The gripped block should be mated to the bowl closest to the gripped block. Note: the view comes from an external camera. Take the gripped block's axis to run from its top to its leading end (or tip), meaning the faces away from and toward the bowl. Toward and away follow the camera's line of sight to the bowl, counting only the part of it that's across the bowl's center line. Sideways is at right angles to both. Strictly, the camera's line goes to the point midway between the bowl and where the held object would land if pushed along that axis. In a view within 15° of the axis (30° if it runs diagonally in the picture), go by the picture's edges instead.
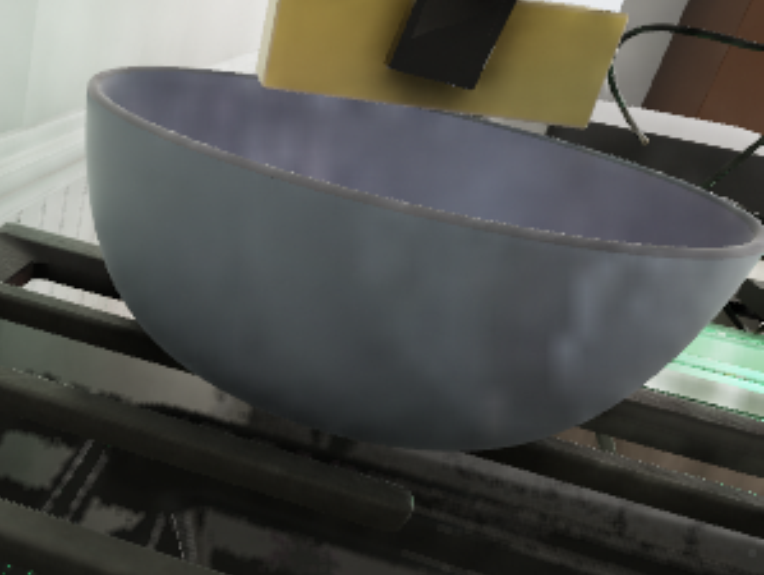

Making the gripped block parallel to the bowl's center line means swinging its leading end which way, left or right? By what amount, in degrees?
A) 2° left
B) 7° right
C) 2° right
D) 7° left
A
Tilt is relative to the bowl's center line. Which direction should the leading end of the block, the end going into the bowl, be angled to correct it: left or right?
left
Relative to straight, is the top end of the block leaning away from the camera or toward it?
It leans 3 degrees toward the camera.
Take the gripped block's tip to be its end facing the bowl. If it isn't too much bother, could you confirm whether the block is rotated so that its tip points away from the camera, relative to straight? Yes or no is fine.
Yes
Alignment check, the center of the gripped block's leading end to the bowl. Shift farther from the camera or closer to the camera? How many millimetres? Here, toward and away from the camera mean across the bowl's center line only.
Hard to tell from this view: somewhere between 5.0 mm closer and 17.0 mm farther. A closer look or another angle would help.
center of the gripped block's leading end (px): [411, 99]
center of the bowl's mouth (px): [400, 138]
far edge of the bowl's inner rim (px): [409, 108]
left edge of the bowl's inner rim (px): [116, 75]
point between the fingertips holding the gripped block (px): [414, 70]
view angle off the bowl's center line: 83°
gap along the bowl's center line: 10.1 mm
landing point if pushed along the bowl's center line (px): [399, 137]
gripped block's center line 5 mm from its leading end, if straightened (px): [417, 79]
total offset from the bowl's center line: 0.4 mm
